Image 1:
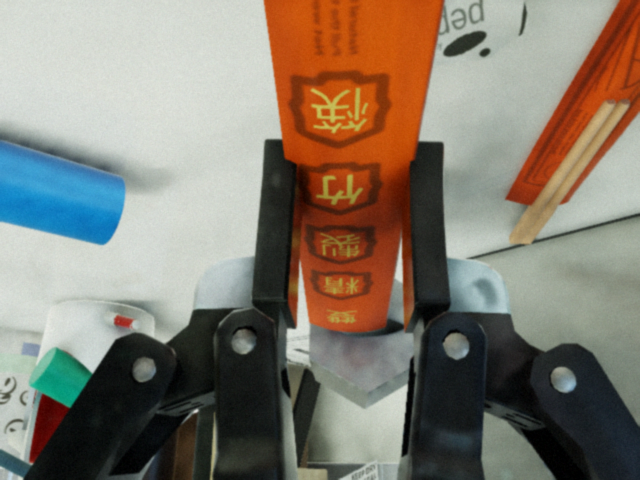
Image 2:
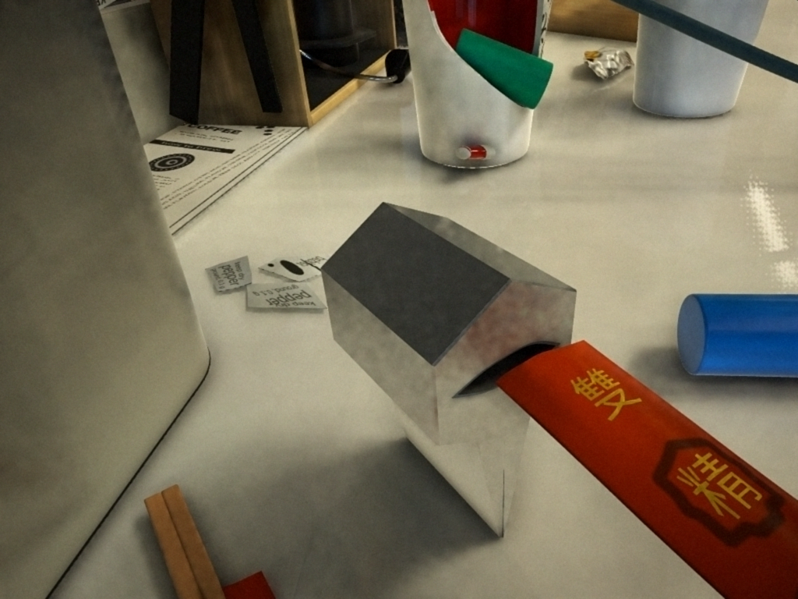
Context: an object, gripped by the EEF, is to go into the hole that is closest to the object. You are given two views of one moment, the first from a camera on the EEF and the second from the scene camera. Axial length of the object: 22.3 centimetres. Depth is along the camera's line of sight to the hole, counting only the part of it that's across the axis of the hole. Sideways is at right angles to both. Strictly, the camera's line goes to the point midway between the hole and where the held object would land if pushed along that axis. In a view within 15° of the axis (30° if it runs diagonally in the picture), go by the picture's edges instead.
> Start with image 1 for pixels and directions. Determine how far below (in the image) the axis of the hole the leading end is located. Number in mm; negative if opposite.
0.4
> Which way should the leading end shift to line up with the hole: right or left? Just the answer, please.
Right
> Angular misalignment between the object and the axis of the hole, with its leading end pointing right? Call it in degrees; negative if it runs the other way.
-1
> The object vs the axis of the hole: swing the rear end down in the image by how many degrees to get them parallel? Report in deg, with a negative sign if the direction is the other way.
6
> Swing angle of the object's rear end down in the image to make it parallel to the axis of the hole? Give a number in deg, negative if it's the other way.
6
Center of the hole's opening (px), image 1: [367, 325]
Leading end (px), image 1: [347, 325]
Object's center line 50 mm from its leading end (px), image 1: [348, 266]
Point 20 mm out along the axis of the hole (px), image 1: [368, 311]
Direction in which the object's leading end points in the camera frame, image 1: [0.03, 0.45, 0.89]
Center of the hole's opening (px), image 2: [509, 367]
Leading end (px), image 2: [539, 358]
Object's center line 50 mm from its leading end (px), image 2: [745, 531]
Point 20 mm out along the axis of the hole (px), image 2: [577, 419]
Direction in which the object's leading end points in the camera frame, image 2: [-0.55, -0.53, 0.65]
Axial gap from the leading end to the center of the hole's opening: 2.3 mm
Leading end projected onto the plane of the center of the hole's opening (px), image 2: [532, 353]
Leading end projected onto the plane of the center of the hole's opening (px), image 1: [347, 327]
